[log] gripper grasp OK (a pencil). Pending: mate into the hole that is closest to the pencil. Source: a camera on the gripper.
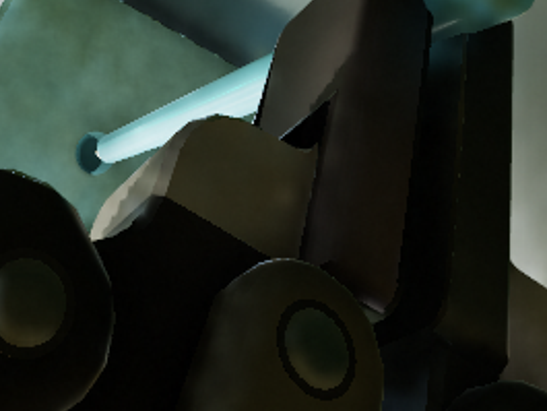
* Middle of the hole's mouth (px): (95, 152)
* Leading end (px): (98, 153)
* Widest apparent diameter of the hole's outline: 43 px
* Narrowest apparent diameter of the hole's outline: 40 px
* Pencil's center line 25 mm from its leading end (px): (120, 144)
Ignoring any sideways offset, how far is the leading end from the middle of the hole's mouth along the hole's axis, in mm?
Hard to tell when looking along the axis: probably 0 to 13 mm. A look from the side would help.
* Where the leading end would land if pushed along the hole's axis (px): (97, 153)
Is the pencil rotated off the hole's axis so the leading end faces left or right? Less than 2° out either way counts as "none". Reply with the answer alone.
Right
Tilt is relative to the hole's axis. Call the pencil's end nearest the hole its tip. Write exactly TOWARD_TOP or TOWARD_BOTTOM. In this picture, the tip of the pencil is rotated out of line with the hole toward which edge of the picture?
TOWARD_BOTTOM
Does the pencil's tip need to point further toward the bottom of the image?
No
